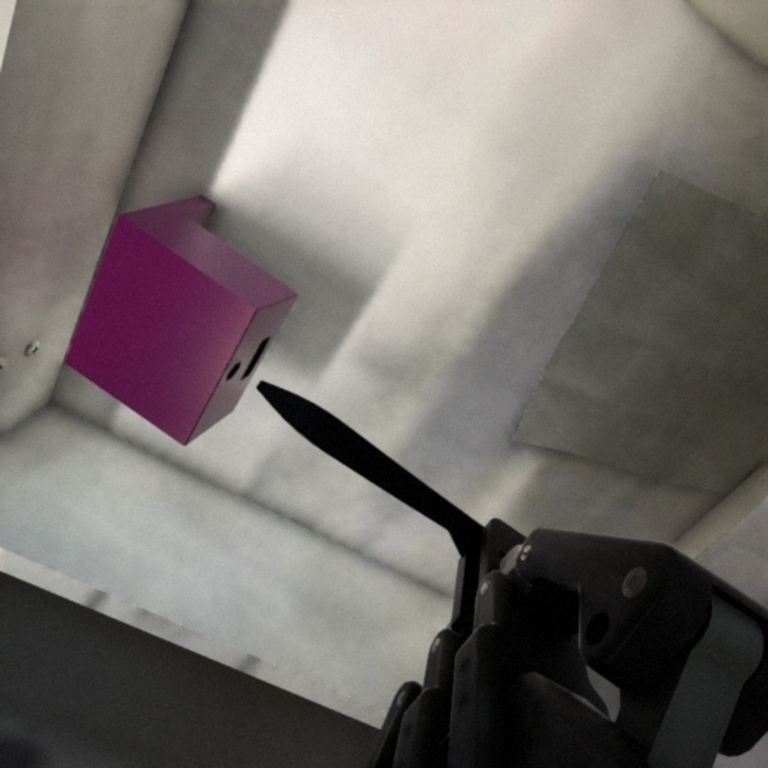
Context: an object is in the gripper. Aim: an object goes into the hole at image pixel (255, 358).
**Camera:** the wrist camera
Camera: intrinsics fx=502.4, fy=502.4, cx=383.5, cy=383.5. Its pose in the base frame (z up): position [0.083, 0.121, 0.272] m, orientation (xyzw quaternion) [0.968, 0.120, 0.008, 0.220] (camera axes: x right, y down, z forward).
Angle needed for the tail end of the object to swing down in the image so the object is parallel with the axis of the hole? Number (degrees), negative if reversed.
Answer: 0
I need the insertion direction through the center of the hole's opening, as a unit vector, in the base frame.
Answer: [-0.93, 0.31, -0.22]
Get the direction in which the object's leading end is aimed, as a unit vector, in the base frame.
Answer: [-0.93, 0.27, -0.25]
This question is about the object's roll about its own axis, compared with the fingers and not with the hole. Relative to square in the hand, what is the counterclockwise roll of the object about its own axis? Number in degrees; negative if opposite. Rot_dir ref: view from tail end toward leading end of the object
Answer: -19
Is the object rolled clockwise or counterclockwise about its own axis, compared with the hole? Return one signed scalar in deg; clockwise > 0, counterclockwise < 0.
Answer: 22
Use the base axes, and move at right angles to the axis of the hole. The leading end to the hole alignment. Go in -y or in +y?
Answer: +y
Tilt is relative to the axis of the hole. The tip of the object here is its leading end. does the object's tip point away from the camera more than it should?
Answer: yes
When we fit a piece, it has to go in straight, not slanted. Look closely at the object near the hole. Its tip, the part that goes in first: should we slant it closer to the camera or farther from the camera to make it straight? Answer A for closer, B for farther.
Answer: A
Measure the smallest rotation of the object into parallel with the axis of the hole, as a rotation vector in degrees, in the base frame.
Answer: [1, 2, -2]
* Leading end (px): (258, 383)
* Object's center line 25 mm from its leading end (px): (313, 421)
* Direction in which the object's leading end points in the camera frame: [-0.83, -0.56, 0.05]
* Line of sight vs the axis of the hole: 77°
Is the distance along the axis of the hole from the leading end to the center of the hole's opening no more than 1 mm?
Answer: No
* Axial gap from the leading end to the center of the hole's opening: 6.8 mm
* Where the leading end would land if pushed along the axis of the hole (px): (243, 373)
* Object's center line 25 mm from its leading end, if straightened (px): (313, 422)
